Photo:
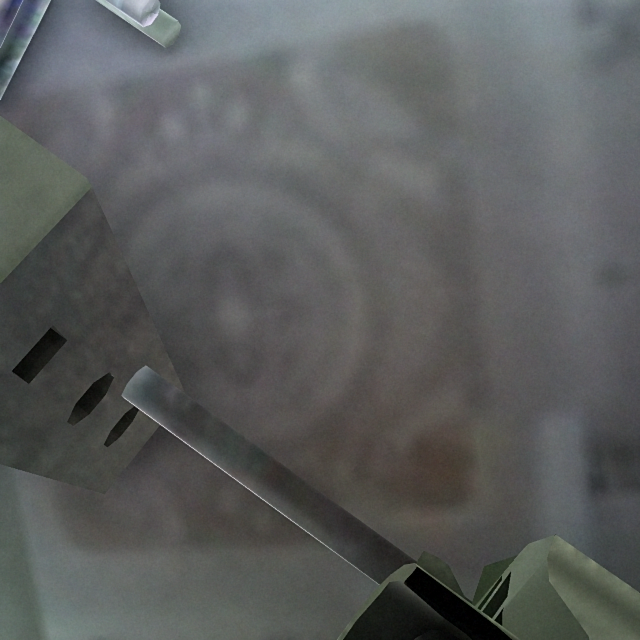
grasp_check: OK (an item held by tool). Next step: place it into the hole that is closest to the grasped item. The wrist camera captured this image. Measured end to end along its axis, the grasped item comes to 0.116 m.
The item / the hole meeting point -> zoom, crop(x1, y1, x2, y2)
crop(0, 180, 390, 570)
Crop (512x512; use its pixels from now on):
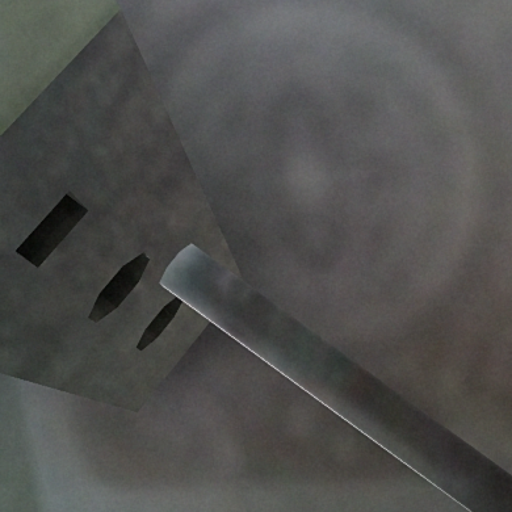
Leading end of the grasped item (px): (177, 264)
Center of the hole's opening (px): (119, 287)
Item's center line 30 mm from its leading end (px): (449, 463)
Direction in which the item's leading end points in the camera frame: [-0.82, -0.57, 0.10]
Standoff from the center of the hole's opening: 4 mm
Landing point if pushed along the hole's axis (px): (145, 241)
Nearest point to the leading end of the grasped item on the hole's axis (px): (150, 310)
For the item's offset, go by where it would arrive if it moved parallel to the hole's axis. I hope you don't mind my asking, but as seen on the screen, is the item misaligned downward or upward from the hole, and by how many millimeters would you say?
Upward, 5 mm
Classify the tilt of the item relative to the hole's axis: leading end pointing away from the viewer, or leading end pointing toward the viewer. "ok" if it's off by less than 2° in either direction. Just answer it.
ok
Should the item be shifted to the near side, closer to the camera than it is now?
No
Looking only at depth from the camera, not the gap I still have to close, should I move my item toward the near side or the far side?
Toward the far side.
